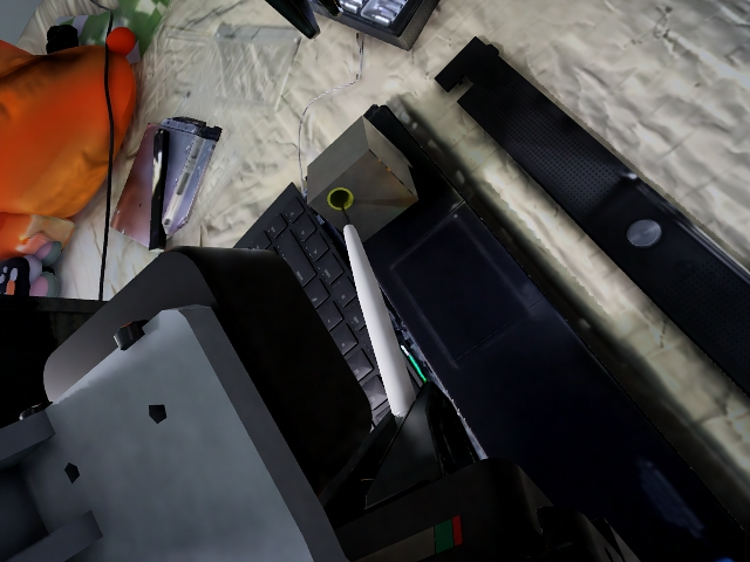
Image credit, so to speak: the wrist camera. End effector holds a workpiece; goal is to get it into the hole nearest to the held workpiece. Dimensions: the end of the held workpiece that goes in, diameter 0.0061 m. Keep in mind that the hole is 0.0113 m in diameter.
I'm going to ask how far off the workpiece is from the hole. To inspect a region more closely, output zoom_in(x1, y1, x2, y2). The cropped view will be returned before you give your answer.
zoom_in(290, 160, 410, 280)
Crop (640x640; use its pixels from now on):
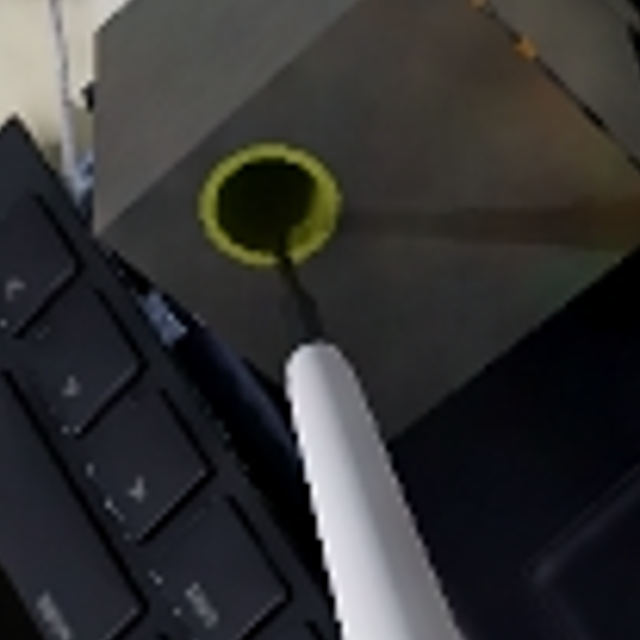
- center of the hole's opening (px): (270, 207)
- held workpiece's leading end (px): (274, 230)
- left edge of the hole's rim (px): (214, 211)
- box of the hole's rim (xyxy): [214, 158, 325, 254]
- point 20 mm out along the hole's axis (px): (280, 323)
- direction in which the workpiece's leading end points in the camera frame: [-0.25, -0.76, 0.59]
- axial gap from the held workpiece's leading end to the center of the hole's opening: 1.6 mm
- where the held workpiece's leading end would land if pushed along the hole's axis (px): (273, 221)
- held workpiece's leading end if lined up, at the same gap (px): (271, 215)
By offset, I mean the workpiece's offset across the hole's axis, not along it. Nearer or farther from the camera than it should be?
farther
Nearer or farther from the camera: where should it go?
nearer
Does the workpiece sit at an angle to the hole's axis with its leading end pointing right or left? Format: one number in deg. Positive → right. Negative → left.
-8
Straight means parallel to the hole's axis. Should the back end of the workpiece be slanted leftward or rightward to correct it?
It should be slanted leftward.
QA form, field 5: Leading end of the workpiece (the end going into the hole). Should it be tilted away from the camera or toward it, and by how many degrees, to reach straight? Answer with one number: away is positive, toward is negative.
9°
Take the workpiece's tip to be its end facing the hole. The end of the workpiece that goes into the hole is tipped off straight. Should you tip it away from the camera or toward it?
away
